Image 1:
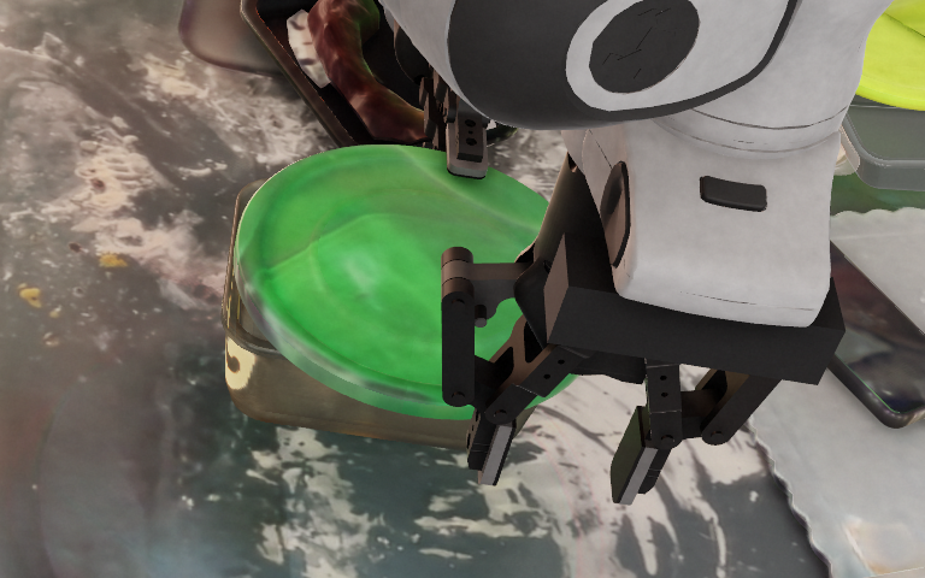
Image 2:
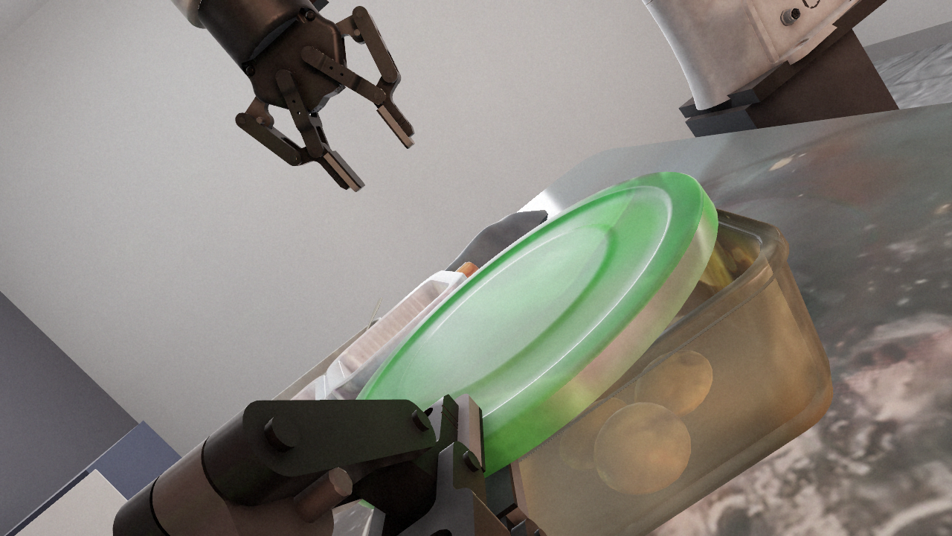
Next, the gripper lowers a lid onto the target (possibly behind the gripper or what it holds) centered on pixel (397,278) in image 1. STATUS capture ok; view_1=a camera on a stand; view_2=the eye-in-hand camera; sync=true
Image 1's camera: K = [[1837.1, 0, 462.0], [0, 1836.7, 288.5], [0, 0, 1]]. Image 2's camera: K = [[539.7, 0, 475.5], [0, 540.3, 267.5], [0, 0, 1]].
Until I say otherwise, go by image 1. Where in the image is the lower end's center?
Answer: [421, 279]
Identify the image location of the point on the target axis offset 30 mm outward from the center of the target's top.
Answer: [409, 237]
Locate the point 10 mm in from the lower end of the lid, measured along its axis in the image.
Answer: [425, 265]
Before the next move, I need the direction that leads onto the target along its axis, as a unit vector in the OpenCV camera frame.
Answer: [-0.22, 0.71, 0.67]
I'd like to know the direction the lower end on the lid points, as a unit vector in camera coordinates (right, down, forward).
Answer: [-0.22, 0.72, 0.66]
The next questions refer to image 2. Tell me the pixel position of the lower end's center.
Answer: [513, 324]
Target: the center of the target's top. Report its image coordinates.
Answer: [547, 333]
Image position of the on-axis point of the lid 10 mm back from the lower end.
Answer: [500, 308]
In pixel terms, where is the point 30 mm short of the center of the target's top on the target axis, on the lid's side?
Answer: [505, 282]
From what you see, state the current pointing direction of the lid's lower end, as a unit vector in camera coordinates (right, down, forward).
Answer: [0.62, 0.76, 0.19]
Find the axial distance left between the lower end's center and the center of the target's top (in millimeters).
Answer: 9.7
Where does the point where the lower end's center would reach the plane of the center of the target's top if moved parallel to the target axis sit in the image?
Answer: [526, 340]
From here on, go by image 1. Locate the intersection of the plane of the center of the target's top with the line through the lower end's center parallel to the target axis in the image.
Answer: [417, 292]
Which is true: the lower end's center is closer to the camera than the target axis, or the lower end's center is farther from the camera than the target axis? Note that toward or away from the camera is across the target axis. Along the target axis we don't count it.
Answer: Closer
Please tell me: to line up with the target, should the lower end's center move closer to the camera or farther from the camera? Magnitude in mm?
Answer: 6.3 mm farther
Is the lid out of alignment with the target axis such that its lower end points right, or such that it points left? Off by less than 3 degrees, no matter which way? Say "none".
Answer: none
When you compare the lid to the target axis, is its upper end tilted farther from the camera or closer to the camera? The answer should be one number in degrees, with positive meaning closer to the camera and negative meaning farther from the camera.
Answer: 0
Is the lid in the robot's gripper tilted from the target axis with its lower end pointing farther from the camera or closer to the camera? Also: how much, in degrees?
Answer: 0 degrees
